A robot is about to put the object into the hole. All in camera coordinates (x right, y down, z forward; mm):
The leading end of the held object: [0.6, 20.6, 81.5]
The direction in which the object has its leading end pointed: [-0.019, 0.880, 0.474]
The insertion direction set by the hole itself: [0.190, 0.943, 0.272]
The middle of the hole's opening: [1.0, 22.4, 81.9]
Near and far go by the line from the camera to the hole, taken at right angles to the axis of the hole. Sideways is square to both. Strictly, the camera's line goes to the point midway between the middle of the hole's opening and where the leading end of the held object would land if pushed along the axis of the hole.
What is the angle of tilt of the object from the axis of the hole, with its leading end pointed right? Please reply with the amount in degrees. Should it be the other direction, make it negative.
-10
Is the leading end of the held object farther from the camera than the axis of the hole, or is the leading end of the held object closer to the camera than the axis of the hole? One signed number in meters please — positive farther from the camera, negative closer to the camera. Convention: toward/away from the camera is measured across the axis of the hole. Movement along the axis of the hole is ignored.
0.0001
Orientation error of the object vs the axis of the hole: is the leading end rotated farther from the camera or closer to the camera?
Farther
